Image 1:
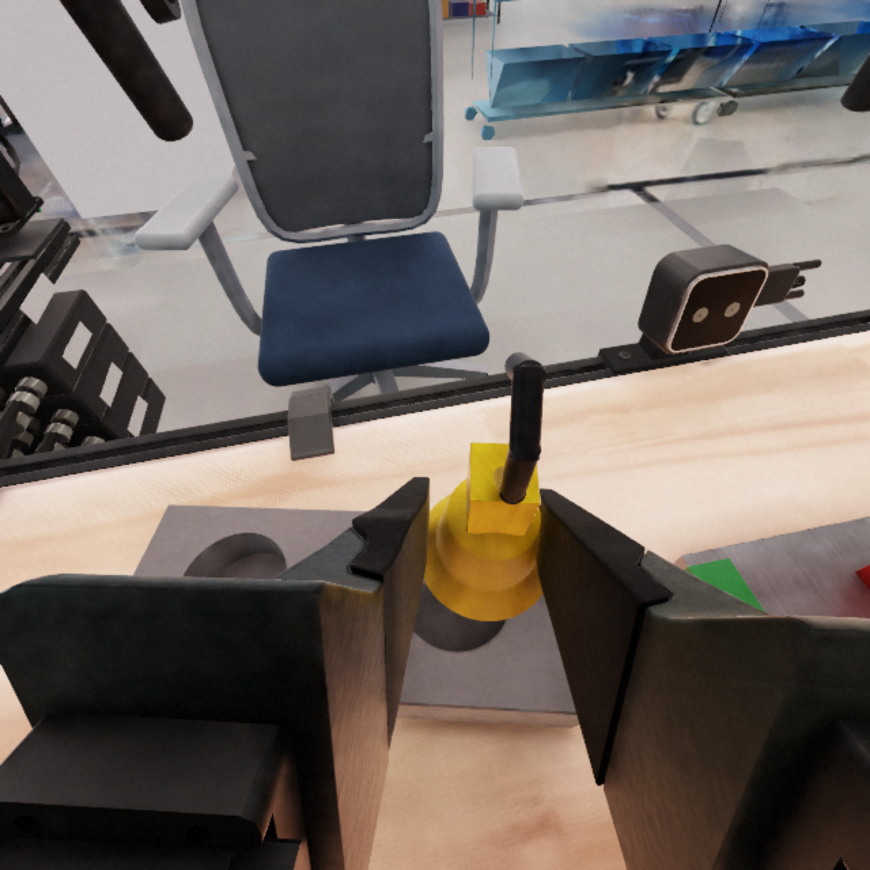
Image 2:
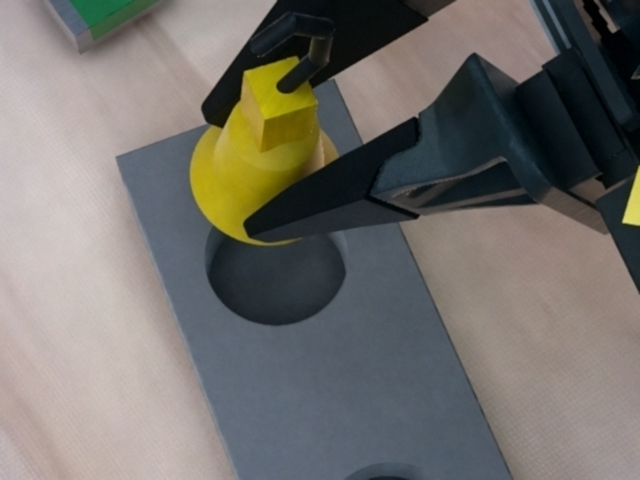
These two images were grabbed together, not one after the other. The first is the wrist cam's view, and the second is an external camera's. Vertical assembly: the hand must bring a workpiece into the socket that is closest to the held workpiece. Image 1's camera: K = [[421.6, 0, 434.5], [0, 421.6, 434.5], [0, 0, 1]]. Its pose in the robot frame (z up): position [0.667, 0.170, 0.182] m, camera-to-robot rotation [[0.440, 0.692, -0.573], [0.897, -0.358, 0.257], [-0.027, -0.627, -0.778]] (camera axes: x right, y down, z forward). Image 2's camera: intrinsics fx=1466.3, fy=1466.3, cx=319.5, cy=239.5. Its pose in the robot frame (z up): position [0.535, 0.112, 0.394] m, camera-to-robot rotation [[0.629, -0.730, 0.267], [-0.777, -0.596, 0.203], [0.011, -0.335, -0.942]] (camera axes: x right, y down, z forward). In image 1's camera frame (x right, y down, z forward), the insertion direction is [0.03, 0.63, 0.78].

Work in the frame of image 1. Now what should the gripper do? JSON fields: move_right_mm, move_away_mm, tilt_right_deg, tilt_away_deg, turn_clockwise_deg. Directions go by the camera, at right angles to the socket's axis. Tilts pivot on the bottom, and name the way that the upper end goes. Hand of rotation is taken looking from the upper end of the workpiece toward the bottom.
{"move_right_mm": -7.3, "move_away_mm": 0.5, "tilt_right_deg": -1, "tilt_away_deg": 6, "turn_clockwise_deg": 0}
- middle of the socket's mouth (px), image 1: [455, 591]
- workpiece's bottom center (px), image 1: [484, 548]
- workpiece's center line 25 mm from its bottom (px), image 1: [494, 510]
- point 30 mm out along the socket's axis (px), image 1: [456, 555]
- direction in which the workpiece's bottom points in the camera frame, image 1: [0.02, 0.54, 0.84]
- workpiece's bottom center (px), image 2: [266, 174]
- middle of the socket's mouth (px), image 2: [276, 256]
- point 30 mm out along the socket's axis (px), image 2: [274, 215]
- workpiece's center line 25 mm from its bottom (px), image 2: [274, 126]
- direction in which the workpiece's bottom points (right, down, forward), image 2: [-0.10, 0.38, 0.92]
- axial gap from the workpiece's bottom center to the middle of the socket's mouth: 38 mm
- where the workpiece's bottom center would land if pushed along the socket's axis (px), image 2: [270, 230]
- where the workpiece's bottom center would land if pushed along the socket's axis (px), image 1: [477, 595]
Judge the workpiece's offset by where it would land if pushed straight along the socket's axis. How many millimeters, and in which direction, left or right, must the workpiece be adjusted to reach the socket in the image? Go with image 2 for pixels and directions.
1 mm, right
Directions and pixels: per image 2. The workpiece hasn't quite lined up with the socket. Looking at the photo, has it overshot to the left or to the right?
It has overshot to the left.
